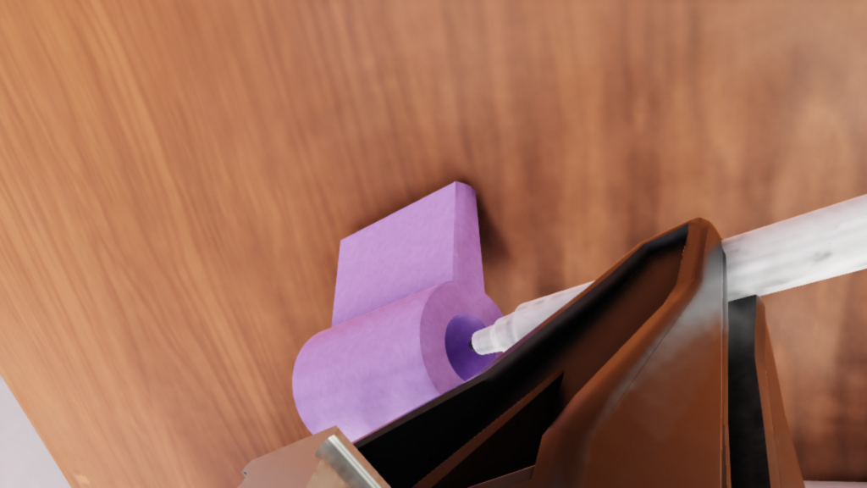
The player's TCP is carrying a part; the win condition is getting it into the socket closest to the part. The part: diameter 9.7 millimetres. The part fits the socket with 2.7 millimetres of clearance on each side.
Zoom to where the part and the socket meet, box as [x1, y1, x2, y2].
[390, 250, 580, 440]
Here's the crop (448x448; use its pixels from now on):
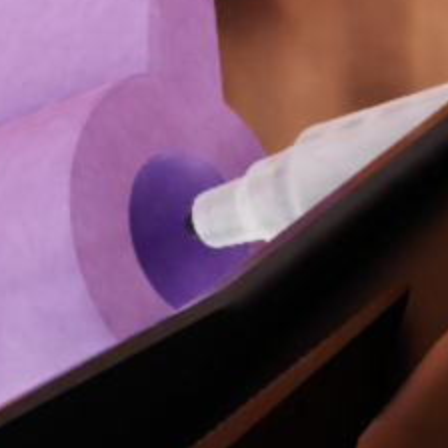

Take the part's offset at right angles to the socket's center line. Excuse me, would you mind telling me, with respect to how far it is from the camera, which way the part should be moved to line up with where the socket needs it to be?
Farther from the camera

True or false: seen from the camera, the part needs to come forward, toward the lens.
False

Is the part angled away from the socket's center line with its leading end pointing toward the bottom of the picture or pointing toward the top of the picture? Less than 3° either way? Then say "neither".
neither

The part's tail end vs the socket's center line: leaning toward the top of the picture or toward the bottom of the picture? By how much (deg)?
down, 1°
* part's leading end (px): x=189, y=225
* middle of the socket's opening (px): x=190, y=232
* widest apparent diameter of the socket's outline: 174 px
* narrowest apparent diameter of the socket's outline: 113 px
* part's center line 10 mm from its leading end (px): x=279, y=200
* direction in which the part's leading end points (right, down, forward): [-0.69, 0.29, 0.66]
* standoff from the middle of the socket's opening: 4.7 mm
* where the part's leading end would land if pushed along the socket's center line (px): x=151, y=238
